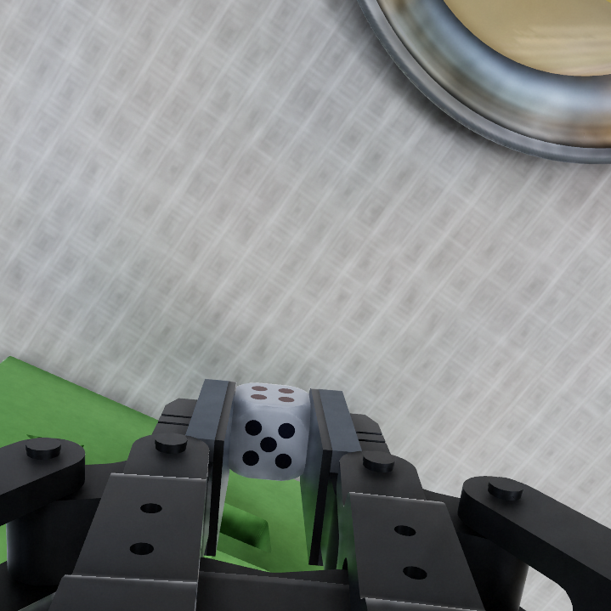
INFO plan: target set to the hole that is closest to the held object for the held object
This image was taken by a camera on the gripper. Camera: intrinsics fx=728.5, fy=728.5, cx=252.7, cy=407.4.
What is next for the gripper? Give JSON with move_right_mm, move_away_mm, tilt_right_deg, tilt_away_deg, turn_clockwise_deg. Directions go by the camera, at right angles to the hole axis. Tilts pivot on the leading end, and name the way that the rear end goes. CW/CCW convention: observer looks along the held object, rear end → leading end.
{"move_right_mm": -0.1, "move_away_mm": 3.7, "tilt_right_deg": 20, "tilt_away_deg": 7, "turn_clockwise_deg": -4}
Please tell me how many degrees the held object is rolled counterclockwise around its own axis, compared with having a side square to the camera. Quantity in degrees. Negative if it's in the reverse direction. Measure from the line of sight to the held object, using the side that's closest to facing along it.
1
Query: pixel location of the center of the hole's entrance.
(235, 522)
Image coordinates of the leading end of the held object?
(265, 465)
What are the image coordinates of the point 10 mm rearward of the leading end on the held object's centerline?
(269, 423)
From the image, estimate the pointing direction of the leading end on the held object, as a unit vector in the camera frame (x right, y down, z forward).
[-0.08, 0.94, 0.33]
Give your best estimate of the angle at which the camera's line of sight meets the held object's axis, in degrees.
66
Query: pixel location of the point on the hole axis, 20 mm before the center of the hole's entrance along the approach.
(274, 447)
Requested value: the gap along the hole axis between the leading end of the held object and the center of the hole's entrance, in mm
16.5
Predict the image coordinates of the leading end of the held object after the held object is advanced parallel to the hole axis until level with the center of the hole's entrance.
(233, 528)
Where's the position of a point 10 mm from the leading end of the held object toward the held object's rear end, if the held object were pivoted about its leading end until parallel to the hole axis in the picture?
(286, 426)
